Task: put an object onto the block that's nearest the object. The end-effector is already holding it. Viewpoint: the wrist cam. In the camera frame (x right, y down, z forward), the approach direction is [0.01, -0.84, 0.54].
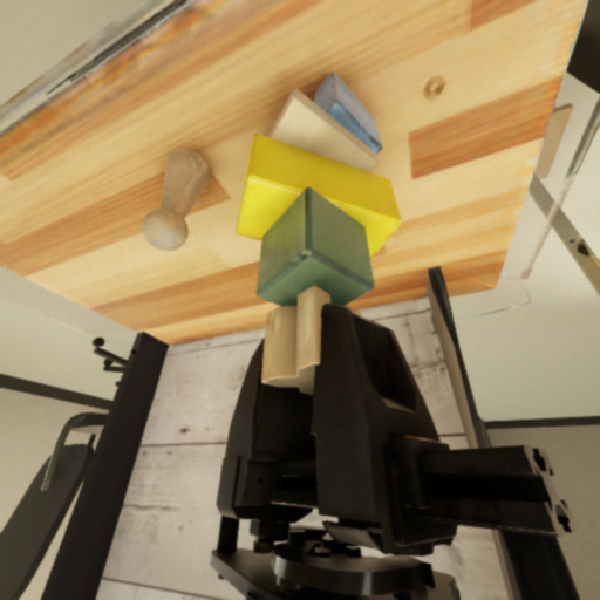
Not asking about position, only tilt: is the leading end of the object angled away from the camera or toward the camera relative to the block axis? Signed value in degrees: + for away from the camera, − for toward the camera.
-0.1

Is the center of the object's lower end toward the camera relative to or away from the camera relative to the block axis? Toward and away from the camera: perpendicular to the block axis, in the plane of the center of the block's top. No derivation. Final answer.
away

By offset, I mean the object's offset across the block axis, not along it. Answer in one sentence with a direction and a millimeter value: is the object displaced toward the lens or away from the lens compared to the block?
It is displaced 9 mm away from the lens.

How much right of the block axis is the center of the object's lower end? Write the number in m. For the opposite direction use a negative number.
0.000

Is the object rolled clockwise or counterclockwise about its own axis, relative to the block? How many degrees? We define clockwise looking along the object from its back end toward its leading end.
clockwise, 6.1°

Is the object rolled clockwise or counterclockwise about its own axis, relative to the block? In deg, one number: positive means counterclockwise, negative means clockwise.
-6.1
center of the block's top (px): (313,293)
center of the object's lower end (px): (313,312)
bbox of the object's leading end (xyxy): [264, 284, 362, 334]
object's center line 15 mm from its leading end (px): (314,352)
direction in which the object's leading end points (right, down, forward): [0.00, -0.84, 0.54]
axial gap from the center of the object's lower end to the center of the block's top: 0.002 m
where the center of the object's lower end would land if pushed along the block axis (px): (313,307)
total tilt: 0.6°
